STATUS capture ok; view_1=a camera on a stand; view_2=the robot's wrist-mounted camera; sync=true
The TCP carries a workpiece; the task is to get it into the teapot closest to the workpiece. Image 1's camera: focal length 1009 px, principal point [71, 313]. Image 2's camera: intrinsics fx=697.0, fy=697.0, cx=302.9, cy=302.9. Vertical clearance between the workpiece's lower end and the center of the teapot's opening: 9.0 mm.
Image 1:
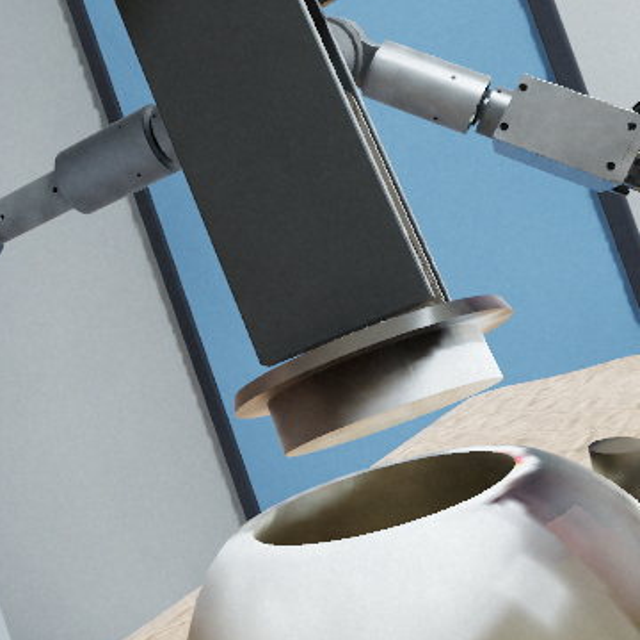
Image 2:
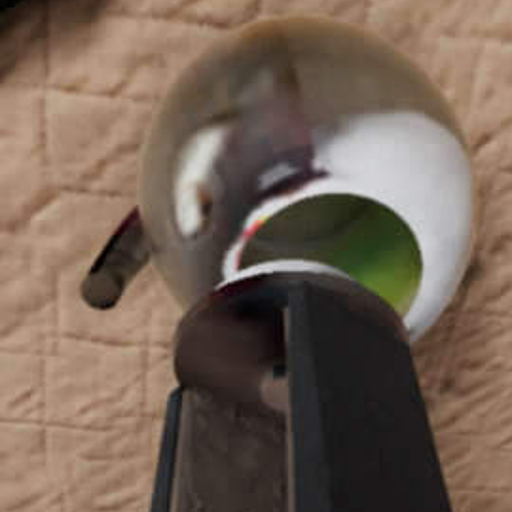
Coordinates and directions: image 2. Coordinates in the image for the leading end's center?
[289, 325]
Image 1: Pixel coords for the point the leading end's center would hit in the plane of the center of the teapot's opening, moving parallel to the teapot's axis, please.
[410, 473]
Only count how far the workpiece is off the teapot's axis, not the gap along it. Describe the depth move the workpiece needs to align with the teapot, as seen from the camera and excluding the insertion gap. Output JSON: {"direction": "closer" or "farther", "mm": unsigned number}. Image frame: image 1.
{"direction": "closer", "mm": 9.1}
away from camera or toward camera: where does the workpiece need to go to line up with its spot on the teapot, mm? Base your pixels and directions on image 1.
toward camera, 9.1 mm
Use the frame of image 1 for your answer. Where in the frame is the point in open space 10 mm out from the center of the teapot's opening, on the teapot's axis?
[356, 432]
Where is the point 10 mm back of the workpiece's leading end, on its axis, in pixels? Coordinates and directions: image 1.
[367, 360]
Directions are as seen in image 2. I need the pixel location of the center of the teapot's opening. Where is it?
[330, 280]
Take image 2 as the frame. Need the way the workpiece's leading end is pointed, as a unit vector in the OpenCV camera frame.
[-0.04, -0.71, 0.71]
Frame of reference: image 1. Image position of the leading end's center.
[391, 418]
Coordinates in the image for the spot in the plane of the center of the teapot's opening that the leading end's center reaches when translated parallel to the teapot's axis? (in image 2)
[285, 302]
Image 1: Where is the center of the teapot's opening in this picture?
[378, 495]
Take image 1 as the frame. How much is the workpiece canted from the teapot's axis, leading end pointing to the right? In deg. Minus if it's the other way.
+3
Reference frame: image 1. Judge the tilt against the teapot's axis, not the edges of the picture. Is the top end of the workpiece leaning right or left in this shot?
Left.
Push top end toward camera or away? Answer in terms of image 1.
toward
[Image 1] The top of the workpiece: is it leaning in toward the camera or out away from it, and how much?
Out away from the camera, 13 degrees
